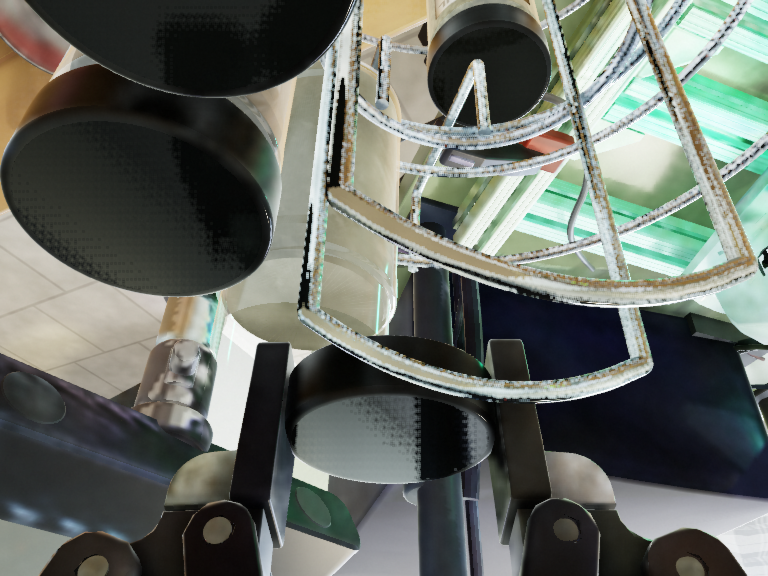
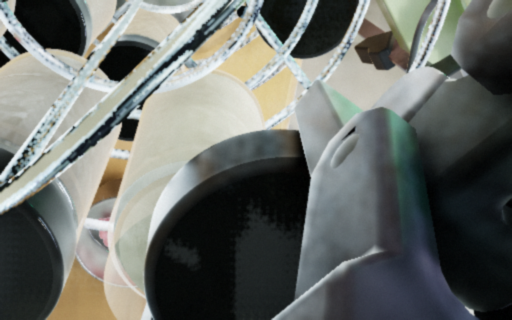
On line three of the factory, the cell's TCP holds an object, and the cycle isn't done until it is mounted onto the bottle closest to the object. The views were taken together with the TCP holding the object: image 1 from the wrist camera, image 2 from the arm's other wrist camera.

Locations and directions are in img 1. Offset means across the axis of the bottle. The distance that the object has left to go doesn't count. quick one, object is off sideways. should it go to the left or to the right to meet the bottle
to the left
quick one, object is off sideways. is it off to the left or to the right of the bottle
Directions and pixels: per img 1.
to the right
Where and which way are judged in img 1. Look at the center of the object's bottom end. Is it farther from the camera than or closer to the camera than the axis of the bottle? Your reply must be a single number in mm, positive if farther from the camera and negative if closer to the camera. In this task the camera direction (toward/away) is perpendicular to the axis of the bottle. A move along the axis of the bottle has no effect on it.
0
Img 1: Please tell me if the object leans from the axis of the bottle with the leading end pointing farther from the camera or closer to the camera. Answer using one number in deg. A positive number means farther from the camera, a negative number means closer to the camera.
+0.4
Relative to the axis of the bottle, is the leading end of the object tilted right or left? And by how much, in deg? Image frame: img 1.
Left, 0.5°
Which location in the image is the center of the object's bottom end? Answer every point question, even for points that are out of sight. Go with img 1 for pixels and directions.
[390, 391]
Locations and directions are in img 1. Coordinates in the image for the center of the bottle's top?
[305, 309]
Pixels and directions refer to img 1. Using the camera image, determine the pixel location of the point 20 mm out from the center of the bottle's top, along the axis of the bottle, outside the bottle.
[296, 382]
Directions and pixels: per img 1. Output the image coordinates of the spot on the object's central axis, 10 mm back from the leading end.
[390, 433]
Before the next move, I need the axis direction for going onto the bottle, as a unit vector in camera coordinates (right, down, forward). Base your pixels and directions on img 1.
[0.02, -0.79, 0.62]
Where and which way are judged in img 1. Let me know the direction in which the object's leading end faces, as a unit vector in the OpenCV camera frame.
[0.01, -0.78, 0.62]
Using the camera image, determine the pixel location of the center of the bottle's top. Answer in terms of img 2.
[201, 248]
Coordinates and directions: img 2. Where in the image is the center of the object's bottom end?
[272, 241]
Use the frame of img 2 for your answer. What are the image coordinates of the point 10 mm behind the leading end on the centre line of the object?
[279, 274]
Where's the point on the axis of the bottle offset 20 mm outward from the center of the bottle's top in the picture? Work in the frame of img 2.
[201, 307]
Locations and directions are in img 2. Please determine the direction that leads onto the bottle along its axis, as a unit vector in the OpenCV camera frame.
[-0.09, -0.43, 0.90]
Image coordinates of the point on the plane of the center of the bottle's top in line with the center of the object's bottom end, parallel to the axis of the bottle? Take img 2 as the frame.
[261, 187]
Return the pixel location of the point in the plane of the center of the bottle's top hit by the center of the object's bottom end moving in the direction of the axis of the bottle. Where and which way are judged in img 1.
[391, 315]
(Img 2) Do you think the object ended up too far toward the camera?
Yes
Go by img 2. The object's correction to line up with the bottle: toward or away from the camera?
Away
